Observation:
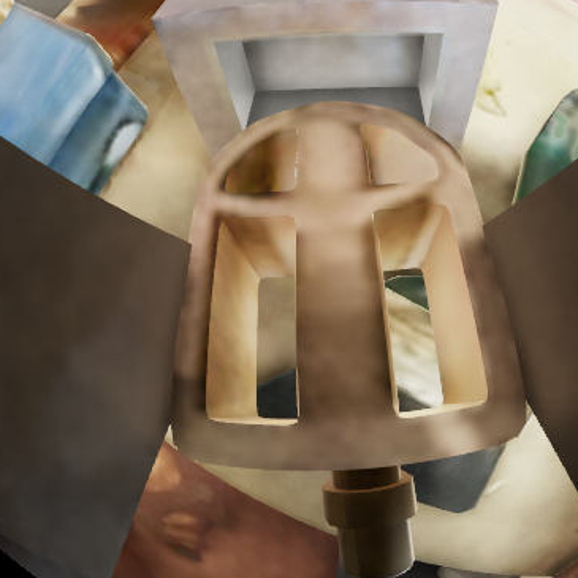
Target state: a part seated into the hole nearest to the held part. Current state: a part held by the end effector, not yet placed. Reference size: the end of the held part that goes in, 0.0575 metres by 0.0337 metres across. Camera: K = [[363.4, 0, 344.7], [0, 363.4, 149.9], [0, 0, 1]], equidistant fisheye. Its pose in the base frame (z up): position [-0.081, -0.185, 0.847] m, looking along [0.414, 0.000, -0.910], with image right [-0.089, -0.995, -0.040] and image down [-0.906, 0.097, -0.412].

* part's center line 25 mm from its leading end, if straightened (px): (328, 223)
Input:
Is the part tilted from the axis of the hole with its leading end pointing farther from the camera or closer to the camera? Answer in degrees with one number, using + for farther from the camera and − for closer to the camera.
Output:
1
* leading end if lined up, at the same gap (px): (328, 119)
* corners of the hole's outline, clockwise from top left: (213, 42), (443, 33), (427, 129), (243, 133)
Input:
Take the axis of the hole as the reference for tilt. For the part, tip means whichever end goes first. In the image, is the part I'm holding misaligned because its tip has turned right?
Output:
No
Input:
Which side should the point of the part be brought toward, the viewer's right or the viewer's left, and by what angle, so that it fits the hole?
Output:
The viewer's right, 4°
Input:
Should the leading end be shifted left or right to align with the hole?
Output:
left
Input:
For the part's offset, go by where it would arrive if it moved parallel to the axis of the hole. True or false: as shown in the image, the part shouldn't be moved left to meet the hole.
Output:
False
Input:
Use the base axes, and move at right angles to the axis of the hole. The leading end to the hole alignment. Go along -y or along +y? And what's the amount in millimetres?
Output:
0 mm
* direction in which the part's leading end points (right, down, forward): [-0.06, -0.76, 0.65]
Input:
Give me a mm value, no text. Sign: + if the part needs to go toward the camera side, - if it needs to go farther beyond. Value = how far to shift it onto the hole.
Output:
10
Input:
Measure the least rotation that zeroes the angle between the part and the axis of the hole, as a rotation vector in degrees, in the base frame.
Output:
[-1, -1, -4]
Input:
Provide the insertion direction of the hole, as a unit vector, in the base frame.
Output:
[0.96, -0.08, -0.26]
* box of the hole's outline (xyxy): [213, 33, 443, 133]
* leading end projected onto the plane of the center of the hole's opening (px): (332, 114)
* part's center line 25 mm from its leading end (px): (335, 222)
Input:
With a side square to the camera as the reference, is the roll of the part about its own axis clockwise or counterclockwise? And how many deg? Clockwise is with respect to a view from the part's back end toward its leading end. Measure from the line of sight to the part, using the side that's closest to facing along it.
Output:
1° counterclockwise
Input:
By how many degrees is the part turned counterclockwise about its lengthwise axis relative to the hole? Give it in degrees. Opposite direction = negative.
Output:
-1
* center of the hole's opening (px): (330, 88)
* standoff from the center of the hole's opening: 13 mm
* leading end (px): (331, 145)
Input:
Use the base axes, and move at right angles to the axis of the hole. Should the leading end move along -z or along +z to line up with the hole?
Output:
+z
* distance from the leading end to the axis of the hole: 10 mm
